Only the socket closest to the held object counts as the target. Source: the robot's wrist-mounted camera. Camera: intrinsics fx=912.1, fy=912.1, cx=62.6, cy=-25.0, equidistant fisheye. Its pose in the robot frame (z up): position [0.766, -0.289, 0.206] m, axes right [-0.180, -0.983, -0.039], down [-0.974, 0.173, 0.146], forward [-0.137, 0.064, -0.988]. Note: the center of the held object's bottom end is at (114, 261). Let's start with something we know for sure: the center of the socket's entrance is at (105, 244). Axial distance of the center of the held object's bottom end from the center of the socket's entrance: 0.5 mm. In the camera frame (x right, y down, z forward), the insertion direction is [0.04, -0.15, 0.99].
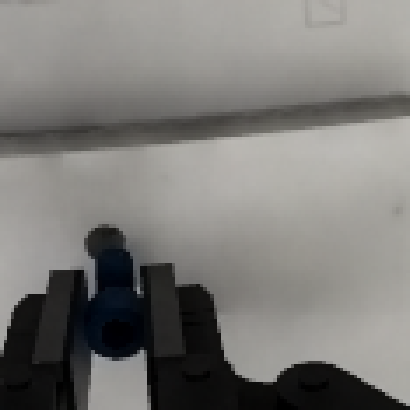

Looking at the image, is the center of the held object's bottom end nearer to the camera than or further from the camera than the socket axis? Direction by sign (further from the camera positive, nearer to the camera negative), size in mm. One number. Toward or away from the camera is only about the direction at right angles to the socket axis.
4
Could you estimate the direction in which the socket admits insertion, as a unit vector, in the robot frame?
[0.00, 0.00, -1.00]
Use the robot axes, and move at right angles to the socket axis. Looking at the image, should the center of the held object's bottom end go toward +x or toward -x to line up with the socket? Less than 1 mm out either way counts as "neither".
+x
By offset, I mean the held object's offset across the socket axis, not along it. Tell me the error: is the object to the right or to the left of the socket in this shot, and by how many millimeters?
To the right, 2 millimeters
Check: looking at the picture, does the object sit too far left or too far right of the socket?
Too far right
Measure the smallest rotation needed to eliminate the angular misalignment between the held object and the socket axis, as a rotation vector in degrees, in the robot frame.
[0, 4, 0]
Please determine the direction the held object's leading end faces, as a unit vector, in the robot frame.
[0.08, -0.01, -1.00]
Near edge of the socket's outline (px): (105, 226)
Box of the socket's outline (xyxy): [85, 226, 125, 262]
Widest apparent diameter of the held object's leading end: 37 px
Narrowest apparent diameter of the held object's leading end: 31 px
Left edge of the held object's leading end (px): (95, 262)
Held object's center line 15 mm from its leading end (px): (115, 297)
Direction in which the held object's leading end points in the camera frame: [0.03, -0.22, 0.97]
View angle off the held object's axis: 31°
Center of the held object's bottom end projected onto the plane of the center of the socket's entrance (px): (114, 260)
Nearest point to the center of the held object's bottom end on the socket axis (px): (105, 245)
